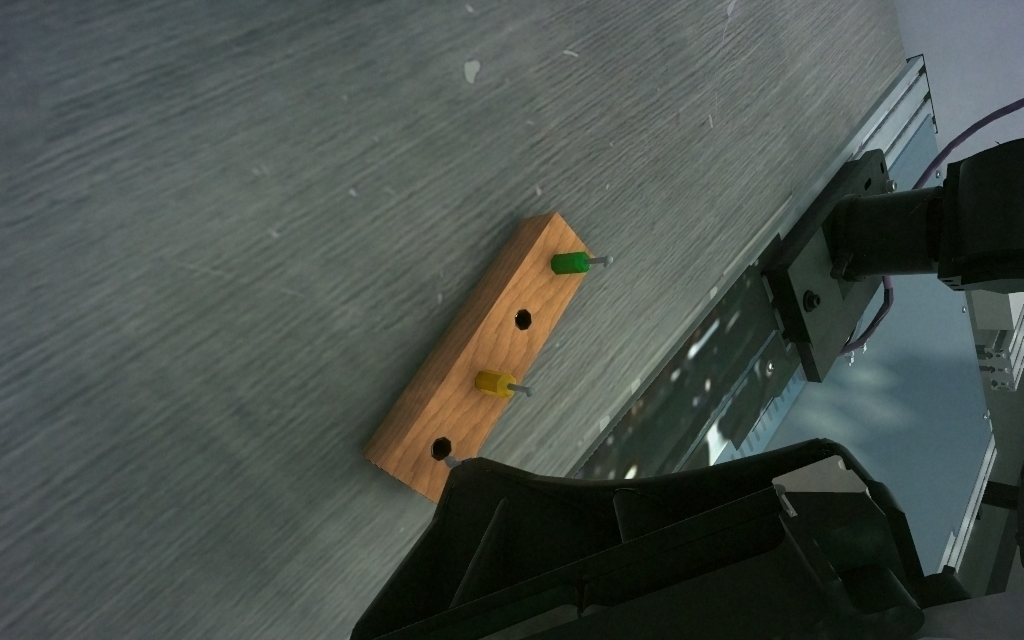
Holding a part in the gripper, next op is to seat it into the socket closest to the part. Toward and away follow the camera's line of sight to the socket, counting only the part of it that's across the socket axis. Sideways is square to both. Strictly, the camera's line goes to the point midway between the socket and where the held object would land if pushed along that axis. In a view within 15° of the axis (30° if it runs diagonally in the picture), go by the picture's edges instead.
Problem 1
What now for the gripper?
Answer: Shift the part 2.6 mm up in the image. Then slide it straight in.
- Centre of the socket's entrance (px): (441, 448)
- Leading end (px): (445, 458)
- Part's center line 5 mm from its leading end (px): (451, 462)
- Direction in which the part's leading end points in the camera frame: [-0.57, -0.03, 0.82]
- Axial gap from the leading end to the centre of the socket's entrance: 5.4 mm
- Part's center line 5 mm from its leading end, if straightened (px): (452, 462)
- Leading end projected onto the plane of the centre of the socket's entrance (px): (439, 455)
